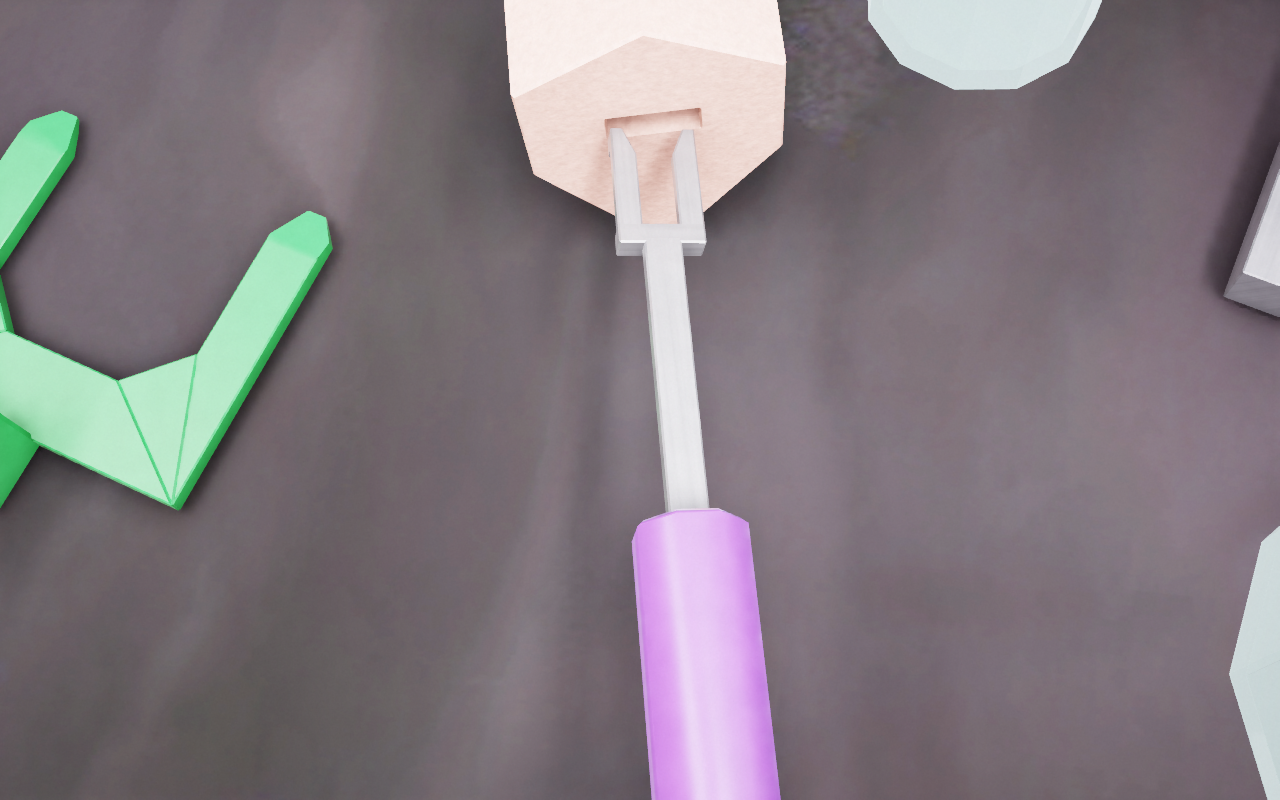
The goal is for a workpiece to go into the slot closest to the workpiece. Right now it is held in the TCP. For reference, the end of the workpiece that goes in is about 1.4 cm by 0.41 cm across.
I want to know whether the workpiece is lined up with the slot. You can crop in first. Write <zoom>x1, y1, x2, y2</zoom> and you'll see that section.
<zoom>450, 0, 880, 430</zoom>
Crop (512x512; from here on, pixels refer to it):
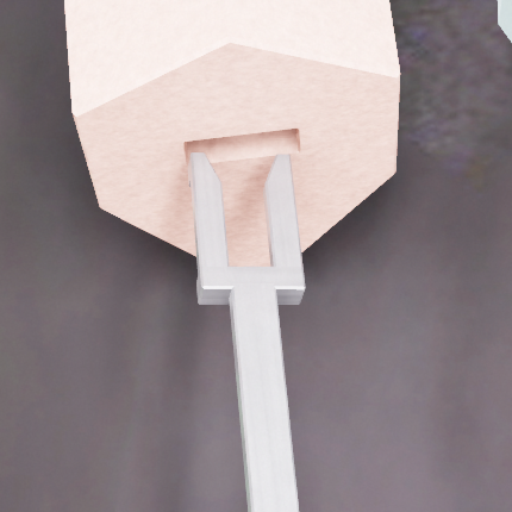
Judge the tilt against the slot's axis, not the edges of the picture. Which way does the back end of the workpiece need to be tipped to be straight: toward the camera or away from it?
The back end needs to be tipped away from the camera.
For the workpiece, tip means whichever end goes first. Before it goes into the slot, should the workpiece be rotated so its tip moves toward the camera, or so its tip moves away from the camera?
It should be rotated so its tip moves toward the camera.
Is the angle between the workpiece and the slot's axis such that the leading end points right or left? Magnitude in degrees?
Right, 1°
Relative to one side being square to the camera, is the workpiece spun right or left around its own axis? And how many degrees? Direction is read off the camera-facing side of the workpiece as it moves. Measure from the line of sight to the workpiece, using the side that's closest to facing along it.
Right, 11°
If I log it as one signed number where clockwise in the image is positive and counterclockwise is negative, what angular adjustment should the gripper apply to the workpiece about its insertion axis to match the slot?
-12°
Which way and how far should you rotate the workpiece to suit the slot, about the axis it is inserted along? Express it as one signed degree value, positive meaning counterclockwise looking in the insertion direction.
+12°
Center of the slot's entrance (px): (242, 147)
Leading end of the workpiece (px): (238, 160)
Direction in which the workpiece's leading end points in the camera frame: [-0.08, -0.90, 0.42]
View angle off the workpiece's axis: 54°
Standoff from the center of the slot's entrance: 2.3 mm
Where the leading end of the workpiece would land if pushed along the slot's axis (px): (237, 146)
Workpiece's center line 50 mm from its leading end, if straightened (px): (276, 497)
